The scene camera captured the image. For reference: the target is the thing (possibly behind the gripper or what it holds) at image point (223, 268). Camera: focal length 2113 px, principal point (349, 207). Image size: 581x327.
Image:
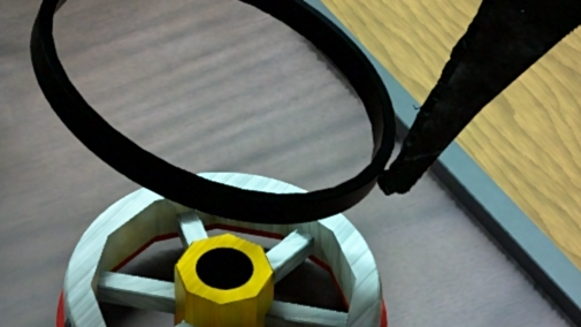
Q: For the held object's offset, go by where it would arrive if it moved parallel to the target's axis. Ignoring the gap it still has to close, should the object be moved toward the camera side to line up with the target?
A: Yes
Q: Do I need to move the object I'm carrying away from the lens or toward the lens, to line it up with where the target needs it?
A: I need to move it toward the lens.
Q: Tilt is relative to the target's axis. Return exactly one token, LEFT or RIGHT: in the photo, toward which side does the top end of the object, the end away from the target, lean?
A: RIGHT
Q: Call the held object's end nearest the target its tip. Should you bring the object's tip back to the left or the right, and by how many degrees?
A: The right, 19°
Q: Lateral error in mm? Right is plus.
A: -3.6 mm
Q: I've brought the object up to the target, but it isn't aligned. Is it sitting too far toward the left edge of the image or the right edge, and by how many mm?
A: The left edge, 3.6 mm
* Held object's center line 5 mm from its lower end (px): (220, 72)
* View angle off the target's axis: 43 degrees
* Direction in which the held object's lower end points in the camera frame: [-0.38, 0.71, 0.59]
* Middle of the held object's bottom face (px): (211, 92)
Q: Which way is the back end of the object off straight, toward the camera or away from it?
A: Away from the camera, by 5°.
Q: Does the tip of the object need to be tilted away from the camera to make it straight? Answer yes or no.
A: yes
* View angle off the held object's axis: 55 degrees
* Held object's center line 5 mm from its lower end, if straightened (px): (212, 72)
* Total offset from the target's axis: 0.56 cm
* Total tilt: 19 degrees
